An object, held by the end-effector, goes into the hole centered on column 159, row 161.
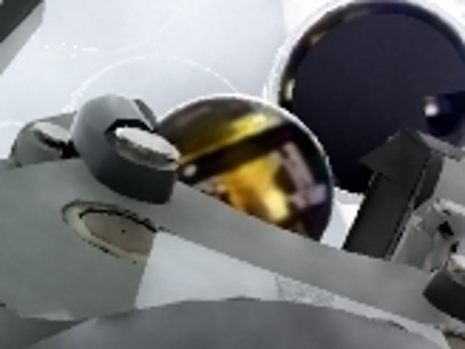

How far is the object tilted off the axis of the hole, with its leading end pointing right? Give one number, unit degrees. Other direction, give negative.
+1
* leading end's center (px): [231, 190]
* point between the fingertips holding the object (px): [232, 188]
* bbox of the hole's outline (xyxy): [57, 59, 266, 257]
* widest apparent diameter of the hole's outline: 213 px
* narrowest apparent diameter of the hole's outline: 194 px
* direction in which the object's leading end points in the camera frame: [0.11, -0.23, 0.97]
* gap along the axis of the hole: 4.0 mm
